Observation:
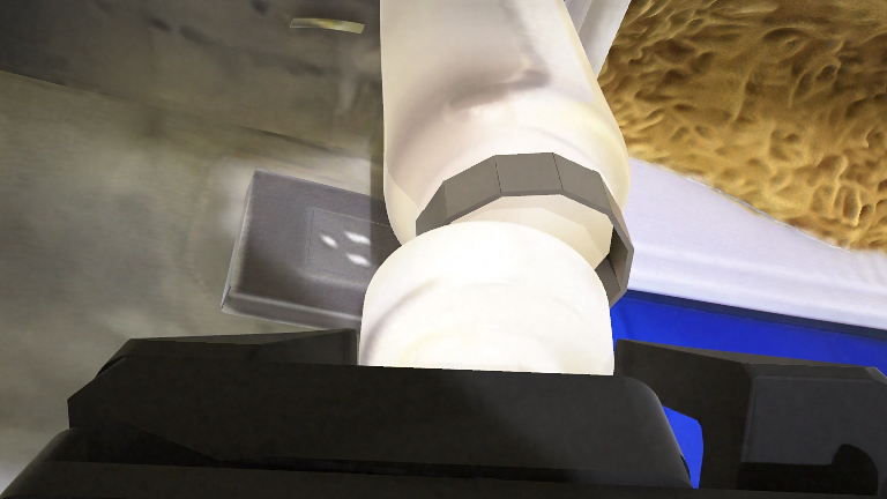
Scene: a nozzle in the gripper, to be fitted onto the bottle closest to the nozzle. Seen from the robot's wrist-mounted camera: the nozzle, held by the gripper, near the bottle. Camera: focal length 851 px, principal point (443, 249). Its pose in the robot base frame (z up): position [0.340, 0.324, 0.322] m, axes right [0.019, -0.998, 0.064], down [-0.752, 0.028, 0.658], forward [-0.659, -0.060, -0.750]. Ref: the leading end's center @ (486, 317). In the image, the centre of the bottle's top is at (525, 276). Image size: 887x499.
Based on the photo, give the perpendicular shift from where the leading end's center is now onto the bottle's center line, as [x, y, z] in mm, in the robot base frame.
[1.2, -10.1, 0.0]

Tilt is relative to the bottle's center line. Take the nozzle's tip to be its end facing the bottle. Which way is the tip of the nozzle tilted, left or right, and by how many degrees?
Right, 6 degrees

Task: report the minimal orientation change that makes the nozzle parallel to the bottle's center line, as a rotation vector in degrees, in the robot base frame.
[6, 1, 0]

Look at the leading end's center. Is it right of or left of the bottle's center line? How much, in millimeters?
Left, 10.1 mm

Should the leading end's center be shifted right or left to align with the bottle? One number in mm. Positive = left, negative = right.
-10.1

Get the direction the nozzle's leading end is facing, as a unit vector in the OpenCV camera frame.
[0.04, -0.67, 0.75]

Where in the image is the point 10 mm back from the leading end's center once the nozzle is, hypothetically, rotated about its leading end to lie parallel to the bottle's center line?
(491, 352)

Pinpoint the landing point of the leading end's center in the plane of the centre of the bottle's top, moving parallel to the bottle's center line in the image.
(481, 281)

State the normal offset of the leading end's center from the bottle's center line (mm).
10.1 mm

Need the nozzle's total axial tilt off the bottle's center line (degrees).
6 degrees
